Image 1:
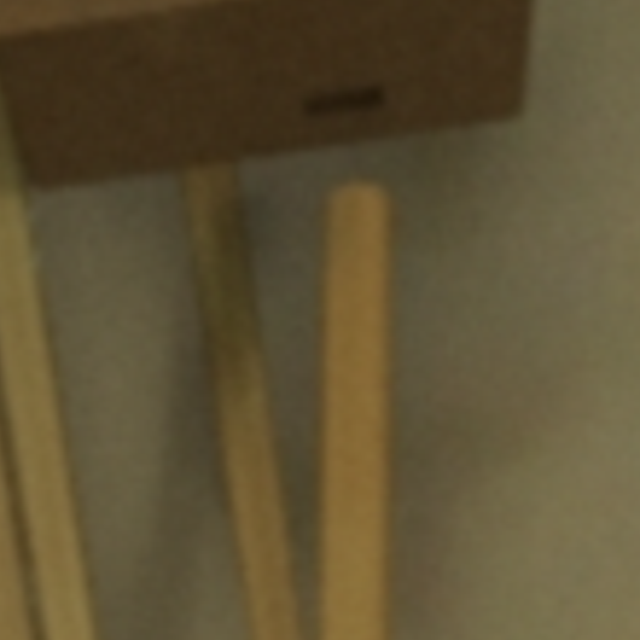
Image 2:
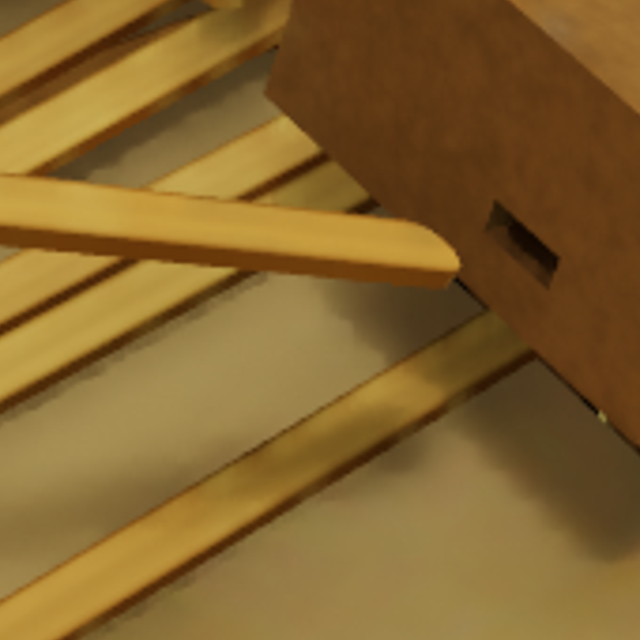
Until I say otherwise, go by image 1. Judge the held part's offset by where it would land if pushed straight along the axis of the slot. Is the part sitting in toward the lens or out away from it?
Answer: in
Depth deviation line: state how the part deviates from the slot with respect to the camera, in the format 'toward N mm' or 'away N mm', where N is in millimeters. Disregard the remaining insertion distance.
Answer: toward 1.1 mm
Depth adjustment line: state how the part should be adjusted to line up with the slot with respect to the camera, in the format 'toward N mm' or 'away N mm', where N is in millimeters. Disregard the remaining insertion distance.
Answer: away 1.1 mm
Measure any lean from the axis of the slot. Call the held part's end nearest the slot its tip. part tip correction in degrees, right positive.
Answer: -6
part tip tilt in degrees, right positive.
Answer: 6
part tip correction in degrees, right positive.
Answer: -6
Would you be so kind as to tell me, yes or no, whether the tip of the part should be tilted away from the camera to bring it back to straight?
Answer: No
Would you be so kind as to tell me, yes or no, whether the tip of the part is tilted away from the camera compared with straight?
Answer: Yes
